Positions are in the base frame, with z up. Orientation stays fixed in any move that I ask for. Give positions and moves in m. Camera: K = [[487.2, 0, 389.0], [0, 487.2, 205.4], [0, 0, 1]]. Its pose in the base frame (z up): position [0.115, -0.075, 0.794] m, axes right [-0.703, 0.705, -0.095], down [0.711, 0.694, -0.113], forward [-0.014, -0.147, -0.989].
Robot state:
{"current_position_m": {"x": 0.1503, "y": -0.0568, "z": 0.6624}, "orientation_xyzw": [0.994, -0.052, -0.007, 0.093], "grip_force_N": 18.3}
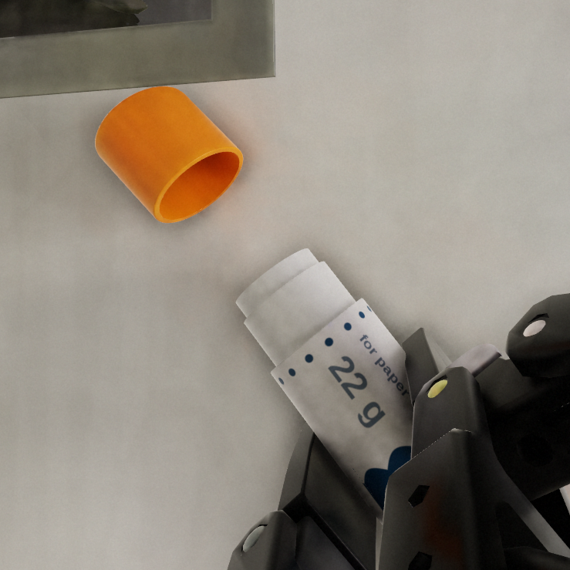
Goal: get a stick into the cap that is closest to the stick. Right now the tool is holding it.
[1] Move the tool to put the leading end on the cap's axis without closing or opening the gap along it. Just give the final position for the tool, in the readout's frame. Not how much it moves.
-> {"x": 0.1491, "y": -0.0568, "z": 0.6581}

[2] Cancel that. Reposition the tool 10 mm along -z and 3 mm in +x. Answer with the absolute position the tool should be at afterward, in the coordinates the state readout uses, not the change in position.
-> {"x": 0.1533, "y": -0.0568, "z": 0.6524}
